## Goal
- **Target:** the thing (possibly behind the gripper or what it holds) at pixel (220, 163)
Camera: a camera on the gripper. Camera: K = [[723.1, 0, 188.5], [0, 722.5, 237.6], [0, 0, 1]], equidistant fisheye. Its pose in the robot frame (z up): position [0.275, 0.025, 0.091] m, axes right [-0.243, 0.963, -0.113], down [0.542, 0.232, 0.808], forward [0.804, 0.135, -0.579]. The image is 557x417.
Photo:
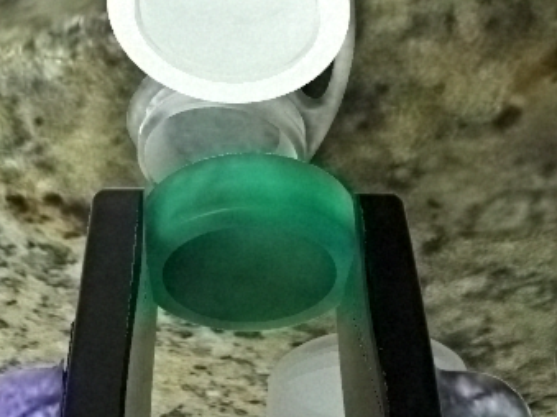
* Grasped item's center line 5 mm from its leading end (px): (249, 254)

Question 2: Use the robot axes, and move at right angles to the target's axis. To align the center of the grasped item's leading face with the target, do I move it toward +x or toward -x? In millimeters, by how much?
+x, 4.9 mm
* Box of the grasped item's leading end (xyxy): [139, 151, 356, 283]

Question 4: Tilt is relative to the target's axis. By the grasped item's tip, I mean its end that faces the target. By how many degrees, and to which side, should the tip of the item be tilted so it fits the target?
5° to the right

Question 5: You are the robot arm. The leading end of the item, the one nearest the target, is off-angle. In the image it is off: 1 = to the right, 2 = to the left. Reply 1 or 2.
2

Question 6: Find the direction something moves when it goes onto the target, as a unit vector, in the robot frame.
[0.00, 0.00, -1.00]
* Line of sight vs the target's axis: 49 degrees

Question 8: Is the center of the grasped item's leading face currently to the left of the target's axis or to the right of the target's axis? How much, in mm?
Right, 5.1 mm

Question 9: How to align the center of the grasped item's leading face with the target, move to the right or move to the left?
Left
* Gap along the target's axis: 14.4 mm
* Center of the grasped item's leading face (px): (248, 225)

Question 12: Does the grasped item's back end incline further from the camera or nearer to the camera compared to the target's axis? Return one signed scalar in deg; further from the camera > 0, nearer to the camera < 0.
-1

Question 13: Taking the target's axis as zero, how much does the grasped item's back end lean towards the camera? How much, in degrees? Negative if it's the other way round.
1
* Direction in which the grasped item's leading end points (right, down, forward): [0.03, -0.80, 0.59]

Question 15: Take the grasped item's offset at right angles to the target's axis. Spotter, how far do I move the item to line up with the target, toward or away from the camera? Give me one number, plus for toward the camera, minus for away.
-3.8 mm
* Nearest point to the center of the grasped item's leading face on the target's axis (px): (211, 237)

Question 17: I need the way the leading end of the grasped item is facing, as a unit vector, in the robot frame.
[0.03, -0.08, -1.00]
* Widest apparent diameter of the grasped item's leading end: 217 px
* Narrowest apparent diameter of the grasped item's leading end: 133 px
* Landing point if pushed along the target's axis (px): (254, 150)

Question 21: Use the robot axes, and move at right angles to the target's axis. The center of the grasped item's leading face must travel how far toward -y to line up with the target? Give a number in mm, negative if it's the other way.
4.0
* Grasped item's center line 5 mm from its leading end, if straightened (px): (246, 254)
